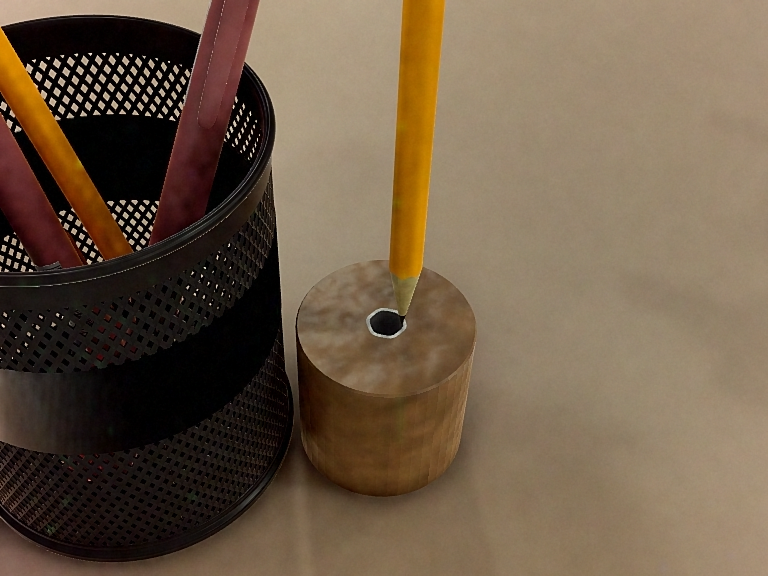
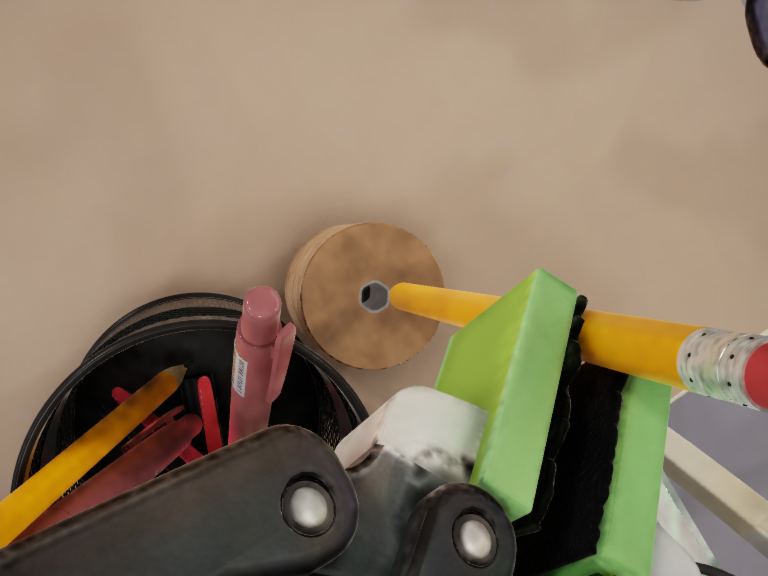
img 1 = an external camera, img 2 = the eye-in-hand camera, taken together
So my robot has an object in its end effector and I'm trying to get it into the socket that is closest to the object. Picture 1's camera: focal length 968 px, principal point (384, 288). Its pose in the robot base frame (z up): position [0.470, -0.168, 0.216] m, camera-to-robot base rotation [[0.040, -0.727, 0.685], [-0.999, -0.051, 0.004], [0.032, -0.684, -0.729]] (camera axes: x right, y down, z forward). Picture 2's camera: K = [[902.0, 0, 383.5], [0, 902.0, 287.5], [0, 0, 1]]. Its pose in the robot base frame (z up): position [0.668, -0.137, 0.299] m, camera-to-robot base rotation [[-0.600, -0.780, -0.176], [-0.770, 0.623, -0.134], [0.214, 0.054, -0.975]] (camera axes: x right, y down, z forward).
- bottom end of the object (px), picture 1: (401, 322)
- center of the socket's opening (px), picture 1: (386, 322)
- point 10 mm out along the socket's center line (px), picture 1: (387, 294)
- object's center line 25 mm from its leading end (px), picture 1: (407, 245)
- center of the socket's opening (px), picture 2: (374, 296)
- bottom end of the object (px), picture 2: (388, 293)
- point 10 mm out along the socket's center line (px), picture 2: (381, 299)
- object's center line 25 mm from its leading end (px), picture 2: (408, 297)
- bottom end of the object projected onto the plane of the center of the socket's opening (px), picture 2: (386, 292)
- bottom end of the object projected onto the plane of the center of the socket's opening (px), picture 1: (401, 328)
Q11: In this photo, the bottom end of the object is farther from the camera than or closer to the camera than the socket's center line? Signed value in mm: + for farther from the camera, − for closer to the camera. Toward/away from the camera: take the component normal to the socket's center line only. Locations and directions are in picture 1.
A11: -1.4
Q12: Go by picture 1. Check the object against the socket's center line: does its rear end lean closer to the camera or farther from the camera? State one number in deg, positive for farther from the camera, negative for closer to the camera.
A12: 1
